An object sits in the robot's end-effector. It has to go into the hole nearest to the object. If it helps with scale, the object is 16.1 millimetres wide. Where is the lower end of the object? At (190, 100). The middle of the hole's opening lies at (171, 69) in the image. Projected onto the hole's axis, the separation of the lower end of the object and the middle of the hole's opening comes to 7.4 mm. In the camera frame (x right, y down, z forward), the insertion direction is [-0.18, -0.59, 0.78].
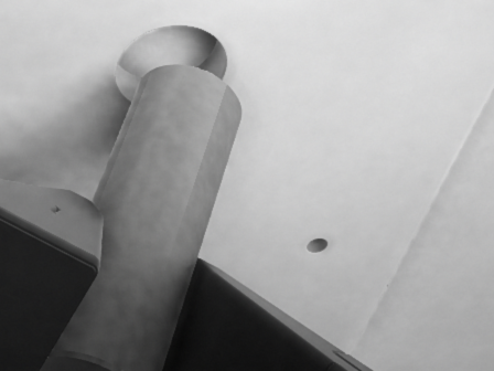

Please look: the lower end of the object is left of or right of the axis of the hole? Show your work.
Leading end at (190, 100), hole at (171, 69)
Gap along the axis ≈ 7.4 mm
Pushed straight in, it lands at (182, 67)
Its miss has a component of 10.7 px right
Scale that way ≈ 6.51 px/mm
Offset = 10.7 / 6.51 = 1.6 mm
=> right
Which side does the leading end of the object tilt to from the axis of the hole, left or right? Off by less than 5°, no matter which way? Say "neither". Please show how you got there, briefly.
Leading end at (190, 100)
30 mm back along its center line: (131, 264)
If it were straight, that would be at (228, 258)
The difference has a component of 96.7 px left
At about 7.6 px/mm, that's 96.7 / 7.6 = 12.7 mm
Its rear end leans asin(12.7 / 30) = 25° that way, so its leading end points right
=> right
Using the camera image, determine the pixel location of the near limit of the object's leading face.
(181, 62)
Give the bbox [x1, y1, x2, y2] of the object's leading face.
[138, 62, 242, 137]
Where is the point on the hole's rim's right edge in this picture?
(226, 56)
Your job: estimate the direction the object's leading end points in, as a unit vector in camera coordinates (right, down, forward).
[0.25, -0.64, 0.73]
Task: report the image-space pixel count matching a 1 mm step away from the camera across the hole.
4.8
